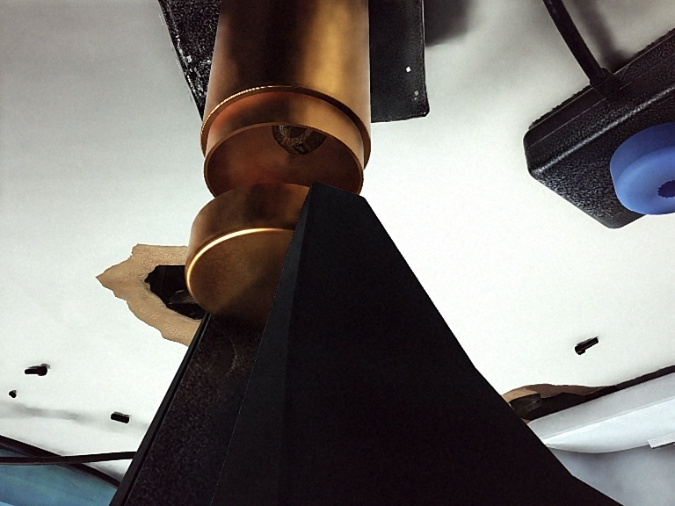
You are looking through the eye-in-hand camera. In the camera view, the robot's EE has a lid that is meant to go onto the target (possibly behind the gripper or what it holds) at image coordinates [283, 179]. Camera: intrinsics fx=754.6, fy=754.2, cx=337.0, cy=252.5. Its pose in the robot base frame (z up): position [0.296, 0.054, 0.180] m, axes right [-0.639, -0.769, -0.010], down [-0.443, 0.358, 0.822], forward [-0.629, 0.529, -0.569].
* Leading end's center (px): (279, 242)
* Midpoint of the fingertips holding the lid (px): (279, 240)
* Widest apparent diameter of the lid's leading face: 176 px
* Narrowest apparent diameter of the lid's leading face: 112 px
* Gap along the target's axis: 10.2 mm
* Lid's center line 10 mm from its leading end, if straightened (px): (276, 287)
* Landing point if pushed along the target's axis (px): (282, 200)

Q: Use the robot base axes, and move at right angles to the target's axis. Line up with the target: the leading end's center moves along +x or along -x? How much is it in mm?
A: +x, 4.6 mm

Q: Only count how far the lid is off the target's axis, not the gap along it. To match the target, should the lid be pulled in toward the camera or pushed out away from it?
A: Pulled in

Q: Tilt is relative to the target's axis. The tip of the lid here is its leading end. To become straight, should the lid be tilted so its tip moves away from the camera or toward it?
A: It should be tilted so its tip moves toward the camera.

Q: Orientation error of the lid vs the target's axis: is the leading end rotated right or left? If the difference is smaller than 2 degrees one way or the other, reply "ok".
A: ok

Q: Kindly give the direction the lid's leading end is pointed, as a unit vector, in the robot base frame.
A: [-0.04, 0.05, -1.00]

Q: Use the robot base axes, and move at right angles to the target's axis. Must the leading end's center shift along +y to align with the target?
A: No

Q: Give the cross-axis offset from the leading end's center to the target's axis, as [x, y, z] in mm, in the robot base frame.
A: [4.6, -4.8, 0.0]

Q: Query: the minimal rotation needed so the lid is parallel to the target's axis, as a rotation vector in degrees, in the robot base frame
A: [-3, -3, 0]
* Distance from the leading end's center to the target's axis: 6.6 mm
